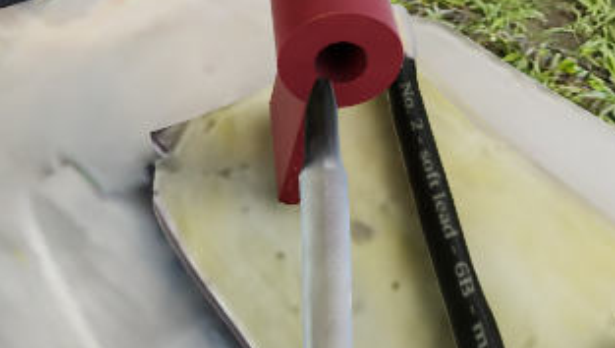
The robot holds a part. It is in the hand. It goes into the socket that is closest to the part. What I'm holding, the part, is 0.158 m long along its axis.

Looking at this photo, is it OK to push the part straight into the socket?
Not yet. Tilt the part's rear end 7.6° right and 15.1° toward the camera, pivoting on its leading end. Shift the part 4.7 mm right. Then guide it straight in.
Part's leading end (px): (322, 80)
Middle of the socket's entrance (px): (340, 62)
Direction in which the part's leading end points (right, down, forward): [0.01, -0.84, 0.55]
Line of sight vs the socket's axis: 42.0°
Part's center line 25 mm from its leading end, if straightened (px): (336, 165)
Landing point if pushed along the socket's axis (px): (320, 65)
